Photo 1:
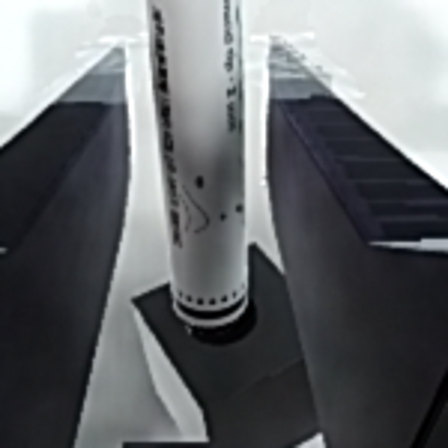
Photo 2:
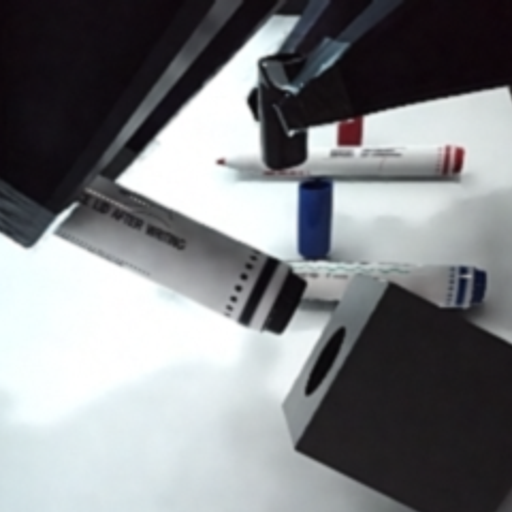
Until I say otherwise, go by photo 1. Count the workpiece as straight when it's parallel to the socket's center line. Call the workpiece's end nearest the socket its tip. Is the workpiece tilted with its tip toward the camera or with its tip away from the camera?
It's tilted 4° with its tip toward the camera.

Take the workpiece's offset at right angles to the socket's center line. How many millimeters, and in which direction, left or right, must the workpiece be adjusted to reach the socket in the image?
2.2 mm, right

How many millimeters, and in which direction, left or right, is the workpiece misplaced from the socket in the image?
2.2 mm, left

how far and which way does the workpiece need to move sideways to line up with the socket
2.2 mm right

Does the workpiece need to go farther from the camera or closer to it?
Farther from the camera, by 8.7 mm.

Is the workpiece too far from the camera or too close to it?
Too close to the camera, by 8.7 mm.

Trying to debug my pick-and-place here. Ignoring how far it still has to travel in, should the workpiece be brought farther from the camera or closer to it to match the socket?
Farther

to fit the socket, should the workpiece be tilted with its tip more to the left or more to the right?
right

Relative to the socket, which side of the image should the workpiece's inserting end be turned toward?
Right
